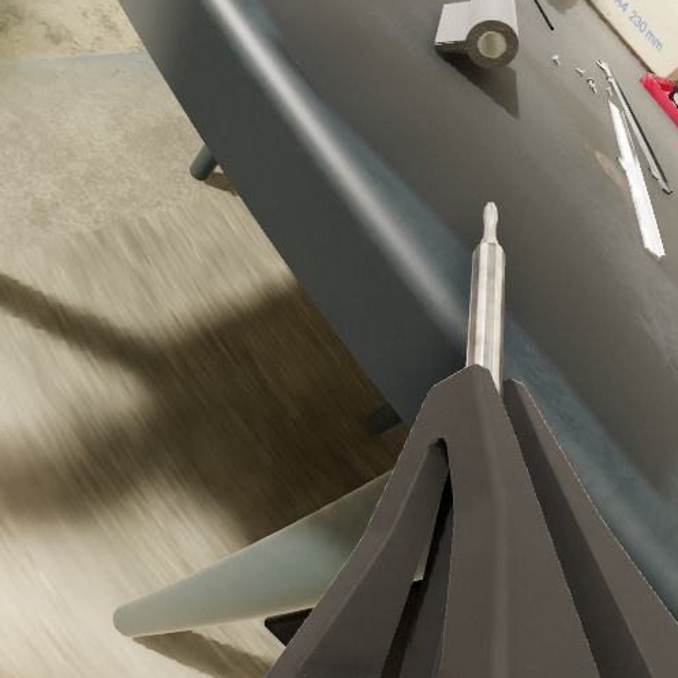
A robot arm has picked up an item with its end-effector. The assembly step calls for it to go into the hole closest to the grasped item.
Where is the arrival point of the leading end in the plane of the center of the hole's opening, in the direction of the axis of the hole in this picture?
(492, 61)
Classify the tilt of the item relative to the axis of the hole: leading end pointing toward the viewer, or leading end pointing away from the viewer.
toward
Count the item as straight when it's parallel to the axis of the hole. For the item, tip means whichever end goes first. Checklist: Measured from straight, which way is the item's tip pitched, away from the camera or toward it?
The tip is pitched 12.3° toward the camera.
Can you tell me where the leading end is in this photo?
(490, 203)
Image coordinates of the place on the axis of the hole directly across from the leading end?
(490, 180)
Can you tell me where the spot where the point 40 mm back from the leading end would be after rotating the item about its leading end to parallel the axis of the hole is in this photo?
(487, 327)
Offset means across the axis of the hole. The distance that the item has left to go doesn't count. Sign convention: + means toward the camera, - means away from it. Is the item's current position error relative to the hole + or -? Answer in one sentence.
The error is -.
